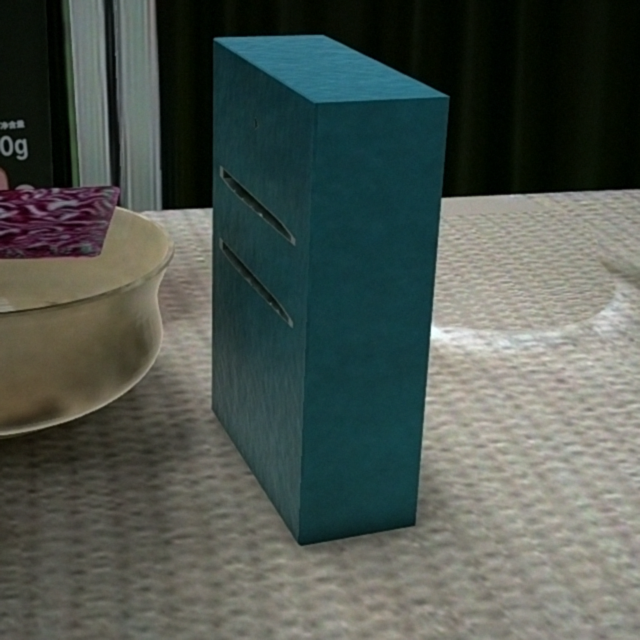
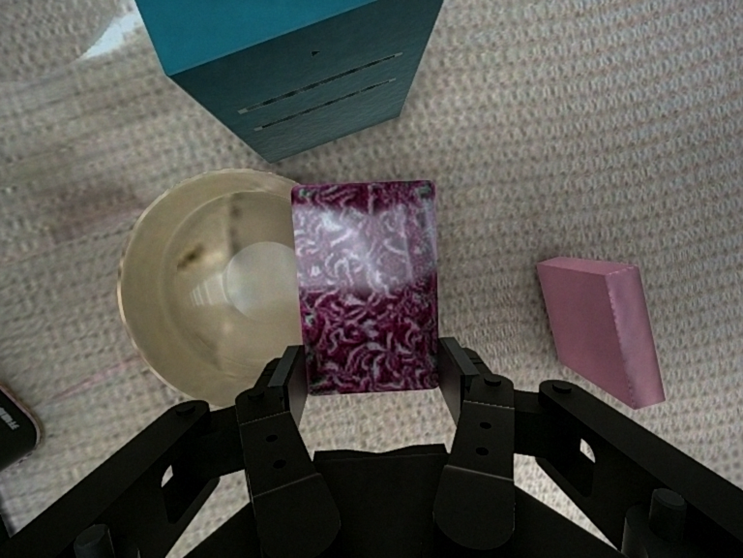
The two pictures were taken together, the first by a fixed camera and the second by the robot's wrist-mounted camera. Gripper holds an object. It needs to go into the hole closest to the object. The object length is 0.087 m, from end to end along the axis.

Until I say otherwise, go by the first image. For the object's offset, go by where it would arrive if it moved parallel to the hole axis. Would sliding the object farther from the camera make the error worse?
No

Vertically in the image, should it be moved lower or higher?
Higher

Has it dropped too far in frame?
Yes

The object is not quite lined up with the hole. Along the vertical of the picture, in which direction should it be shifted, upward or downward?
Upward

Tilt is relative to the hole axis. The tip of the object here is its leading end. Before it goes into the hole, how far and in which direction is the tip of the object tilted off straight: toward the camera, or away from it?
16.9° toward the camera

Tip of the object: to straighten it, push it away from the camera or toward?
Away

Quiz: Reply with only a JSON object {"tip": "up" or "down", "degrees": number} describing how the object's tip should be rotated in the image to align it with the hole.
{"tip": "up", "degrees": 4.2}

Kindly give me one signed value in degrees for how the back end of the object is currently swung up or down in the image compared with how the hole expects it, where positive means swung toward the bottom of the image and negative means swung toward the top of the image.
-4.2°

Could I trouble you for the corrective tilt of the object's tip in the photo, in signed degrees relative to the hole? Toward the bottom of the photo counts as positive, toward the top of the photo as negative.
-4.2°
